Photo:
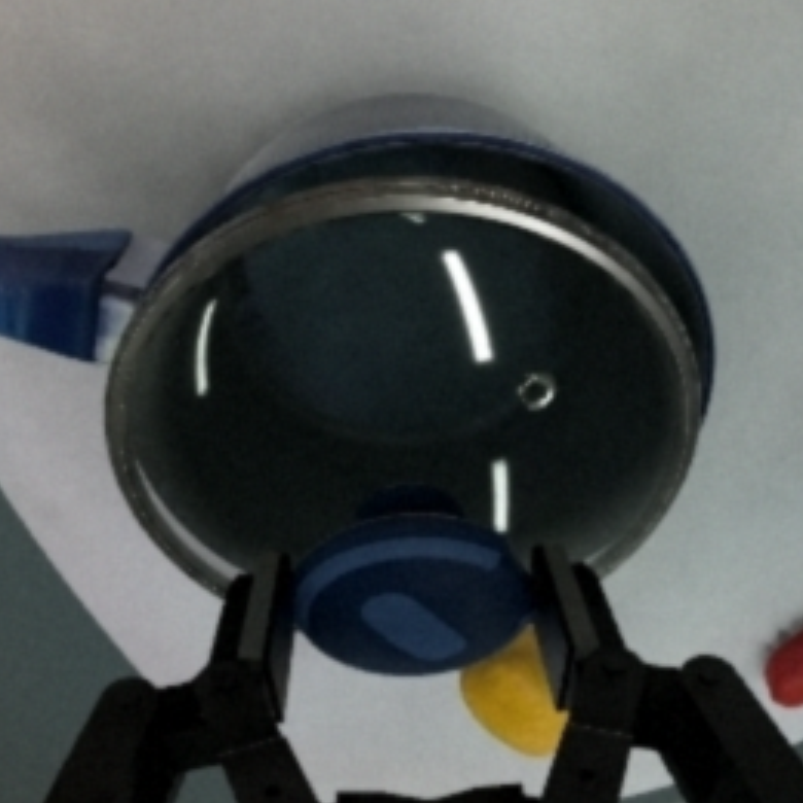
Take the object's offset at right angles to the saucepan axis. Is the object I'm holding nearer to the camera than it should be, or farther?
It's farther than it should be.
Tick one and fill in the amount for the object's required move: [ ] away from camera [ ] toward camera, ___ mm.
Toward camera, 8.5 mm
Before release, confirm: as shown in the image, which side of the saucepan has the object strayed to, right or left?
Left
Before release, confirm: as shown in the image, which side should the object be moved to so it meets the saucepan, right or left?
Right
